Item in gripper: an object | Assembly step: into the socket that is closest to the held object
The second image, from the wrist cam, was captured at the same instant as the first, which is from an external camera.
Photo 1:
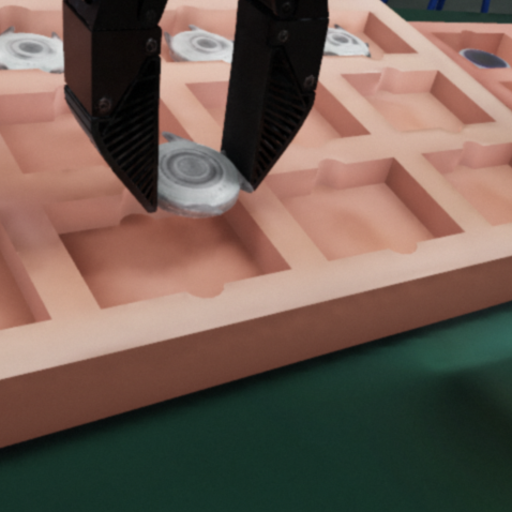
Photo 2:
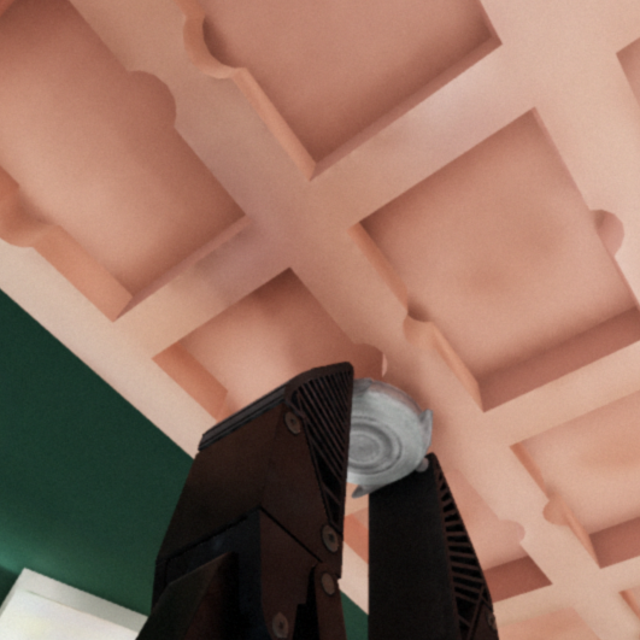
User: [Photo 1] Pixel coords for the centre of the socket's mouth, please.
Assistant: x=169, y=238
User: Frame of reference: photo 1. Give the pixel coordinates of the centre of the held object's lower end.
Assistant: x=188, y=186
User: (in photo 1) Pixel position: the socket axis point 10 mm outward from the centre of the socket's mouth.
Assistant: x=171, y=218
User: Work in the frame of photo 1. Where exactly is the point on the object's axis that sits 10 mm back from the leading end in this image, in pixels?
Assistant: x=191, y=167
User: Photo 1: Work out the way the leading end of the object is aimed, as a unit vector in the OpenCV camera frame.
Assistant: [-0.26, 0.65, 0.72]
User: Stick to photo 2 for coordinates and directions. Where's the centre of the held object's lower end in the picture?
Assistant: x=364, y=424
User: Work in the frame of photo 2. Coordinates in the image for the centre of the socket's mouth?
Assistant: x=295, y=396
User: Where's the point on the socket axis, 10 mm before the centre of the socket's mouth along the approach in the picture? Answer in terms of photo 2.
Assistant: x=290, y=417
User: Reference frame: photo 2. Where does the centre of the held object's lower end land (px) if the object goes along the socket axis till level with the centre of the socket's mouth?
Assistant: x=366, y=404
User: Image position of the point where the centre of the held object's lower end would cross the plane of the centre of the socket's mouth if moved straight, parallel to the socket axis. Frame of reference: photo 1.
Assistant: x=185, y=205
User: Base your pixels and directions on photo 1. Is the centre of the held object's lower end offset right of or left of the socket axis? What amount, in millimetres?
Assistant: right, 4.7 mm
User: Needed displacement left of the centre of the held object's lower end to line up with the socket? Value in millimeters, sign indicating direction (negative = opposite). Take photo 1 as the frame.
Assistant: 4.7
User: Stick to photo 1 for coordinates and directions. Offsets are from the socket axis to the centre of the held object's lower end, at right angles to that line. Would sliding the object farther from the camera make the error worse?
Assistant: Yes
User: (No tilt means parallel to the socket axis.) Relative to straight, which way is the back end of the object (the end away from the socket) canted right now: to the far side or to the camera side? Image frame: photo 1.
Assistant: Camera side
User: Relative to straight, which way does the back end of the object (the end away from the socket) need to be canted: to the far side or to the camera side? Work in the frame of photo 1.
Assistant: Far side
